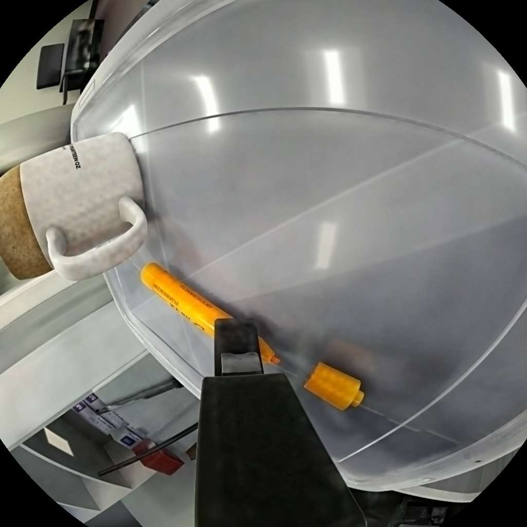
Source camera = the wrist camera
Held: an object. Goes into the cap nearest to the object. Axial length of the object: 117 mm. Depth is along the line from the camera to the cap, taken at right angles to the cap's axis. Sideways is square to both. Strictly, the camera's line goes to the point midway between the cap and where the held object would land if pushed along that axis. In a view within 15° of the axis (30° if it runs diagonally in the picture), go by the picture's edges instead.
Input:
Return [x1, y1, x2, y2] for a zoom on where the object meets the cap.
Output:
[240, 320, 340, 420]
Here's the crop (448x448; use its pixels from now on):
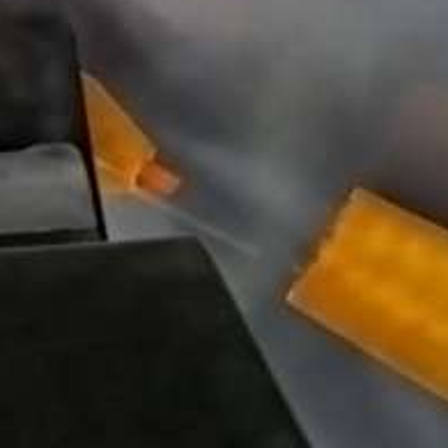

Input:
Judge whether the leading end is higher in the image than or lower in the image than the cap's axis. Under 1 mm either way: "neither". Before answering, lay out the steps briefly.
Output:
Leading end at [176, 191], cap at [322, 243]
Gap along the axis ≈ 18.4 mm
Pushed straight in, it lands at [306, 269]
Its miss has a component of 30.7 px toward the bottom of the picture
Scale that way ≈ 8.4 px/mm
Offset = 30.7 / 8.4 = 3.7 mm
So: lower

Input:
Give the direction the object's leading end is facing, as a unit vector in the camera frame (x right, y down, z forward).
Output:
[0.83, 0.40, -0.39]

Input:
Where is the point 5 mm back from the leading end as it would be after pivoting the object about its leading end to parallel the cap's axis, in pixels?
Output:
[141, 169]
